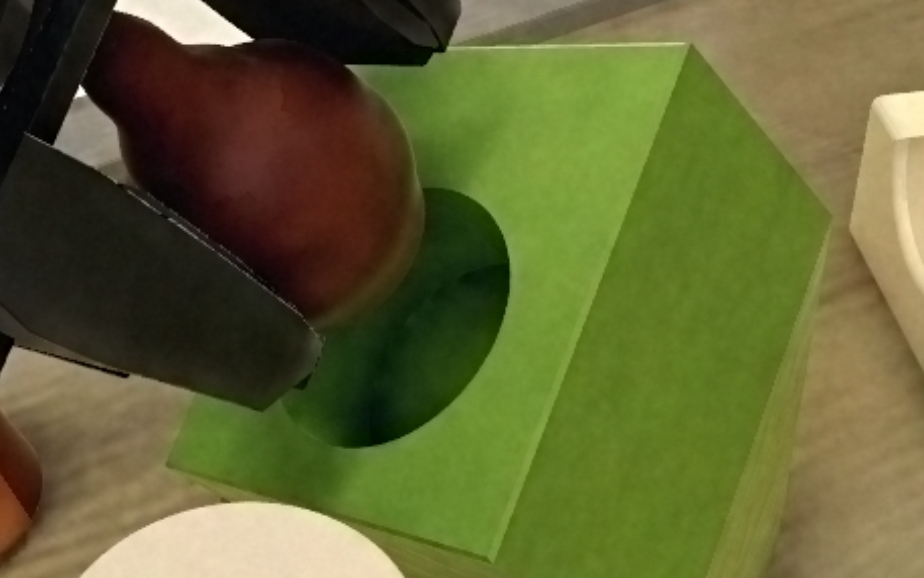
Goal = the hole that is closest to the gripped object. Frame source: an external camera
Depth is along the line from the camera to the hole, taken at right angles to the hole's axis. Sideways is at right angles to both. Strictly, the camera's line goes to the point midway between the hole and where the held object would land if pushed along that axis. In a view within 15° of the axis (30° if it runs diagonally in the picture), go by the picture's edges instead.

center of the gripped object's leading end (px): [332, 240]
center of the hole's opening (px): [385, 314]
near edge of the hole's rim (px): [471, 380]
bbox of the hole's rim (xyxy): [273, 188, 510, 448]
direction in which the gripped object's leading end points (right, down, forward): [0.57, 0.39, 0.73]
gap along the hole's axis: 1.9 mm
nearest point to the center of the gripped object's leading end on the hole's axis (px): [375, 307]

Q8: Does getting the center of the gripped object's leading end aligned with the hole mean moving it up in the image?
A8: no

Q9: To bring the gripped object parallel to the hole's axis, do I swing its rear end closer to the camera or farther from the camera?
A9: farther

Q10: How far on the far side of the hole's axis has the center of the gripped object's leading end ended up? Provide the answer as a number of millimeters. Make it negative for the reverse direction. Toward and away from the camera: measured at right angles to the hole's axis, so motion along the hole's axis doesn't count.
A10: 12.9

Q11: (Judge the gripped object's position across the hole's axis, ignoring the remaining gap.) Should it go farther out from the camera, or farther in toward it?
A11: Farther in toward the camera, 12.9 mm.
